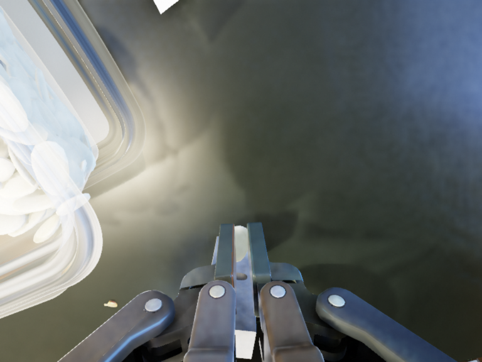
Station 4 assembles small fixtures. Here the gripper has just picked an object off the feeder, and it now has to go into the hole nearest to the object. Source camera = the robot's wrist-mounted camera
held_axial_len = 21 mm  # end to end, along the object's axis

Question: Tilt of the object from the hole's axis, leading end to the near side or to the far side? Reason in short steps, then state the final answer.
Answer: If it were straight, the object would be seen about 46° from end-on
It's seen about 52° from end-on
Its tail end leans 52 - 46 = 6° to the far side, so its leading end points to the near side
So: Near side
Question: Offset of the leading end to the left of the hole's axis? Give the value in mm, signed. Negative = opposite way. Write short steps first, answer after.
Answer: Leading end at (235, 261), hole at (233, 275)
Gap along the axis ≈ 8.9 mm
Pushed straight in, it lands at (234, 274)
Its miss has a component of 0.2 px right
Scale that way ≈ 1.93 px/mm
Offset = 0.2 / 1.93 = 0.1 mm
So: -0.1
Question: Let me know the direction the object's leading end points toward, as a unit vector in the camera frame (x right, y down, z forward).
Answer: [-0.10, 0.93, 0.36]
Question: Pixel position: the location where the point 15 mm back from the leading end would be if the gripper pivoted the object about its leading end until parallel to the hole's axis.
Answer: (238, 238)
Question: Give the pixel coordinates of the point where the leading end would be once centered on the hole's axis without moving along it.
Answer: (235, 262)
